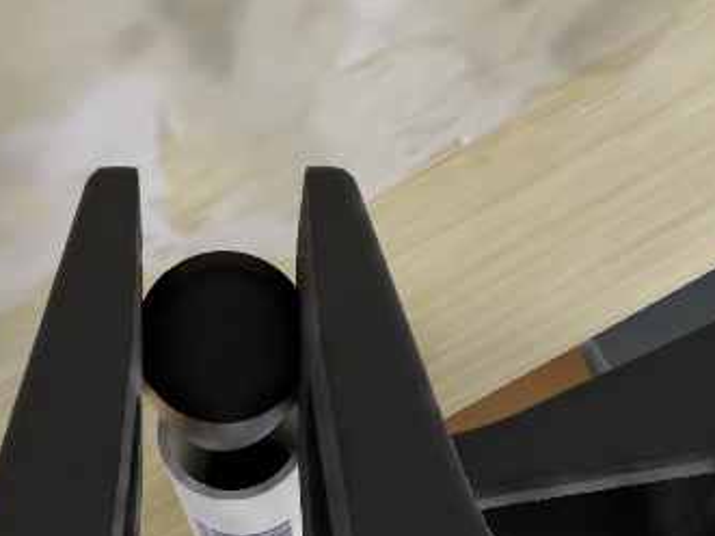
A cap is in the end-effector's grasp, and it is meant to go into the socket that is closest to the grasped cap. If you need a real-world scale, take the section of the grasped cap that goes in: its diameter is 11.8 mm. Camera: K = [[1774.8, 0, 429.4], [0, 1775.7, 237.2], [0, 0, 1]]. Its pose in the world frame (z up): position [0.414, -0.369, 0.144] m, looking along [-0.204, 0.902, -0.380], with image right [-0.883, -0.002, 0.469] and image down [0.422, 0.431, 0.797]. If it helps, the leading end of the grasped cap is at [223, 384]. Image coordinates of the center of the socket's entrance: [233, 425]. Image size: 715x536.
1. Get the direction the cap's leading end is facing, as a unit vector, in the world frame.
[0.00, 0.97, -0.23]

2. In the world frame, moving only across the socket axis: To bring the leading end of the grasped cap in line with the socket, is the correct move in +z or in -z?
+z

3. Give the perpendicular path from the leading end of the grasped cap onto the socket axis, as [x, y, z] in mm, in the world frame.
[0.4, 0.0, 1.5]

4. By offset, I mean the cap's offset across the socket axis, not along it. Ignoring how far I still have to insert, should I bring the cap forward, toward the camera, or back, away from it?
I should bring it forward.

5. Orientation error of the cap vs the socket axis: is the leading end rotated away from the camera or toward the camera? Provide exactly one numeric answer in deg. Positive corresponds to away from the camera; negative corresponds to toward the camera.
13

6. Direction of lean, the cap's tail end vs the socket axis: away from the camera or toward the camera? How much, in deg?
13° toward

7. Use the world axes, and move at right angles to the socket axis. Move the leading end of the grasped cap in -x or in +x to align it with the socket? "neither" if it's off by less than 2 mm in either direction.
neither

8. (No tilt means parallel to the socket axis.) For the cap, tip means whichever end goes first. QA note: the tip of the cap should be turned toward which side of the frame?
Right

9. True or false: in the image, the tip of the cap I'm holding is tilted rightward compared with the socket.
False

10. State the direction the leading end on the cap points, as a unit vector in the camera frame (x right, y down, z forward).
[-0.11, 0.24, 0.96]

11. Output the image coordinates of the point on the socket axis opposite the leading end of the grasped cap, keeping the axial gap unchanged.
[226, 401]

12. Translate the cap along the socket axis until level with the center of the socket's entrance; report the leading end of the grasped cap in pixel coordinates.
[231, 410]
